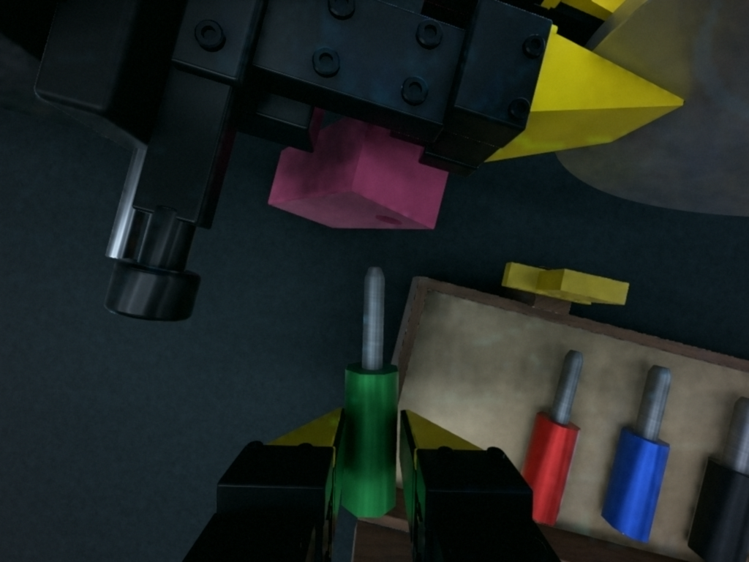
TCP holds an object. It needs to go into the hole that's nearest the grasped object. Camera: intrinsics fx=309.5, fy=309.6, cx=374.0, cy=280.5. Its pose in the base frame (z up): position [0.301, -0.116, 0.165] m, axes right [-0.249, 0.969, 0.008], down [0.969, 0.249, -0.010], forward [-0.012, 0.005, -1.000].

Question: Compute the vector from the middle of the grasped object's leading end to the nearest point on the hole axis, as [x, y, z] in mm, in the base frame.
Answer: [0.0, 0.4, -2.6]
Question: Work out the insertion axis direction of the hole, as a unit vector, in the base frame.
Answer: [-1.00, 0.00, 0.00]
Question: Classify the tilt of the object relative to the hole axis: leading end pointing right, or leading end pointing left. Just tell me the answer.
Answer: left
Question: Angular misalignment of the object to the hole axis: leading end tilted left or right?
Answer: left
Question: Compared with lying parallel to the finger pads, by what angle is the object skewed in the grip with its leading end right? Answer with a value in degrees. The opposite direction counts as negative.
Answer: 0
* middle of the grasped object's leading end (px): [374, 267]
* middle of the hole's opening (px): [388, 220]
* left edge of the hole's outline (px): [374, 216]
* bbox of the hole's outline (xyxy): [374, 215, 402, 224]
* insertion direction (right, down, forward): [0.25, -0.97, 0.01]
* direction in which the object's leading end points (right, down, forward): [0.03, -1.00, 0.03]
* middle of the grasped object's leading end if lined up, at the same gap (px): [376, 267]
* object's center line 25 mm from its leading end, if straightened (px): [357, 336]
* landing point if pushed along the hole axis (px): [387, 218]
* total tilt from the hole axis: 13°
